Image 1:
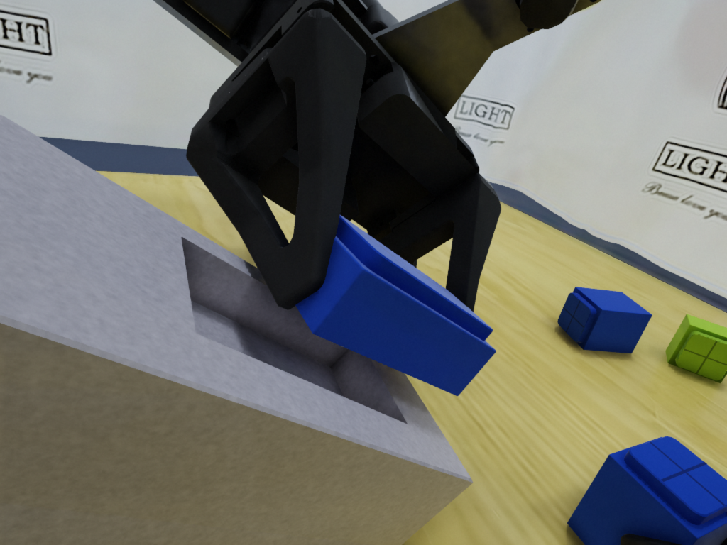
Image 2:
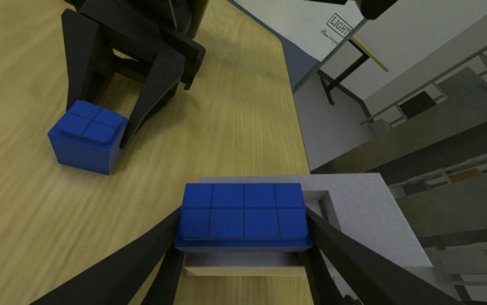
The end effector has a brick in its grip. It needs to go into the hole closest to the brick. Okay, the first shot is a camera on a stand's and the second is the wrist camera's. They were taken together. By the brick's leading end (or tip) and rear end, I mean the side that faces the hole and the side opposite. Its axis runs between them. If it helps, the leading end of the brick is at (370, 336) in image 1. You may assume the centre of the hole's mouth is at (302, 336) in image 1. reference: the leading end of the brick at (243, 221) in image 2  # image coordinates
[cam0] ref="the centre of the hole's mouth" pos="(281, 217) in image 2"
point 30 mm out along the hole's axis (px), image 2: (288, 194)
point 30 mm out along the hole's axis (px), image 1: (382, 254)
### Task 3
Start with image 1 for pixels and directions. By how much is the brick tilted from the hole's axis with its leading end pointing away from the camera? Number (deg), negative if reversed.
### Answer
-1.1
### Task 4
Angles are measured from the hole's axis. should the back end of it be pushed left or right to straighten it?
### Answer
right
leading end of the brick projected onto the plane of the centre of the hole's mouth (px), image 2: (243, 226)
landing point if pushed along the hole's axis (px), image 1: (353, 354)
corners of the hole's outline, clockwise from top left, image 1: (181, 236), (359, 338), (407, 424), (195, 333)
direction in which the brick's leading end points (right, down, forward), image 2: [-0.01, 0.58, 0.81]
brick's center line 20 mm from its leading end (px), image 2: (243, 210)
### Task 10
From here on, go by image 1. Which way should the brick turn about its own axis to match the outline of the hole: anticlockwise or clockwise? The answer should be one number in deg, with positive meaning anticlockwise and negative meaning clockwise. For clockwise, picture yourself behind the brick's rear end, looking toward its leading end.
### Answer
-0.7
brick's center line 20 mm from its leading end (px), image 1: (412, 285)
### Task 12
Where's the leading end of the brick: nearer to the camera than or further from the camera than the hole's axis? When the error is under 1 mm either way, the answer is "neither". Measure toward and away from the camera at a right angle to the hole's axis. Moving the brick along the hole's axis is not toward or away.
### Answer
further
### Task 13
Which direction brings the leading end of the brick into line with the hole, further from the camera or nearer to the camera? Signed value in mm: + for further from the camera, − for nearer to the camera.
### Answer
-20.7
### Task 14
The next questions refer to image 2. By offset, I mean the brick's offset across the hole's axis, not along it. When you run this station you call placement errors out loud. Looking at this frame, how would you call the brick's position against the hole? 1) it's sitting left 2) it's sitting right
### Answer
1
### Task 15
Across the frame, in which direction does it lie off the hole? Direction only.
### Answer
left
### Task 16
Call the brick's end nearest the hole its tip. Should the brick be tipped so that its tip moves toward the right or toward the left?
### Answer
Its tip should move toward the right.
